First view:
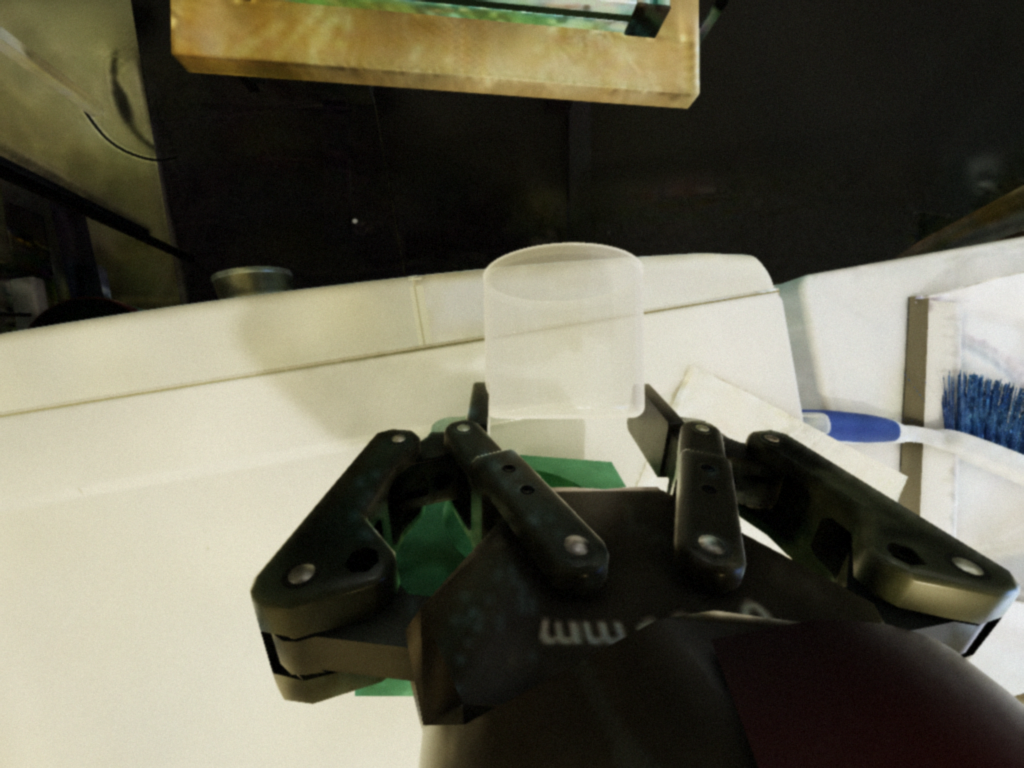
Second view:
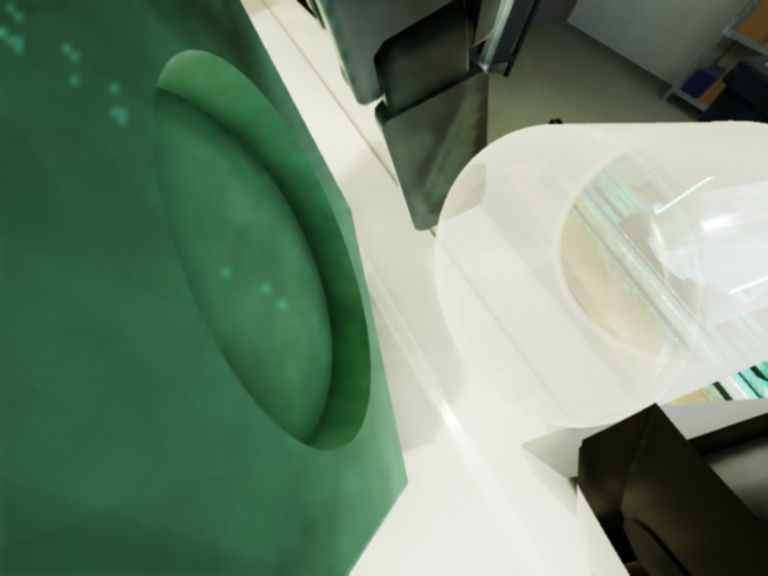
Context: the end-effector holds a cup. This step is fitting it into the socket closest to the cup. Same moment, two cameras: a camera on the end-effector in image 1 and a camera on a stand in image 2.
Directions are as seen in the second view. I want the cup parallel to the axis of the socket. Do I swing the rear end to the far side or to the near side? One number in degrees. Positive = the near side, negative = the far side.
25
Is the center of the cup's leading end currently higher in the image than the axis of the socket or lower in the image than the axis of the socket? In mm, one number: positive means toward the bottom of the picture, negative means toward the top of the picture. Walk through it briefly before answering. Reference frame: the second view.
Leading end at [498, 284], socket at [315, 259]
Gap along the axis ≈ 35.0 mm
Pushed straight in, it lands at [350, 327]
Its miss has a component of 74.0 px toward the bottom of the picture
Scale that way ≈ 4.58 px/mm
Offset = 74.0 / 4.58 = 16.2 mm
Answer: 16.2
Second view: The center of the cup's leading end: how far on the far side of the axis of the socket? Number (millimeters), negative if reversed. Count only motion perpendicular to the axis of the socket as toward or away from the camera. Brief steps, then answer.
The second view: leading end at [498, 284], socket at [315, 259]
The first view: leading end at [563, 417], socket at [531, 515]
Let g be the gap along the axis, d the offset away from the second view's camera, and s the offset downward in the second view
s ≈ 16.2 mm
In the second view it looks 35.6 mm out along the axis: 0.95 g + 0.31 d - 0.05 s = 35.6
In the first view it looks 5.9 mm across the axis (right is positive): -0.65 d + 0.76 s = 5.9
Solving: g = 35.1 mm, d = 9.9 mm
Answer: 9.9
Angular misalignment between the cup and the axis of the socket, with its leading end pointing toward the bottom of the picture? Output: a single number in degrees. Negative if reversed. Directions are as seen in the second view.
-7
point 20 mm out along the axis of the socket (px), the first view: [539, 470]
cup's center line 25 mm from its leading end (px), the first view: [562, 356]
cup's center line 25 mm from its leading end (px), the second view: [579, 268]
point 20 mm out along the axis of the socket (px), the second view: [411, 228]
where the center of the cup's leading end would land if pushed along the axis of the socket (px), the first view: [549, 492]
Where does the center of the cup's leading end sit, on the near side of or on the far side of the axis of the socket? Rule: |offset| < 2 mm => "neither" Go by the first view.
far side
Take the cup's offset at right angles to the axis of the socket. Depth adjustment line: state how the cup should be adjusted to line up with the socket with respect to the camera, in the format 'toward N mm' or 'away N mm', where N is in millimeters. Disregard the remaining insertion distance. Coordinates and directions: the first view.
toward 18.2 mm
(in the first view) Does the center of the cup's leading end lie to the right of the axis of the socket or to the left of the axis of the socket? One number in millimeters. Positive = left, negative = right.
-5.5
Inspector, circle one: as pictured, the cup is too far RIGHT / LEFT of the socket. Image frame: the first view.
Right
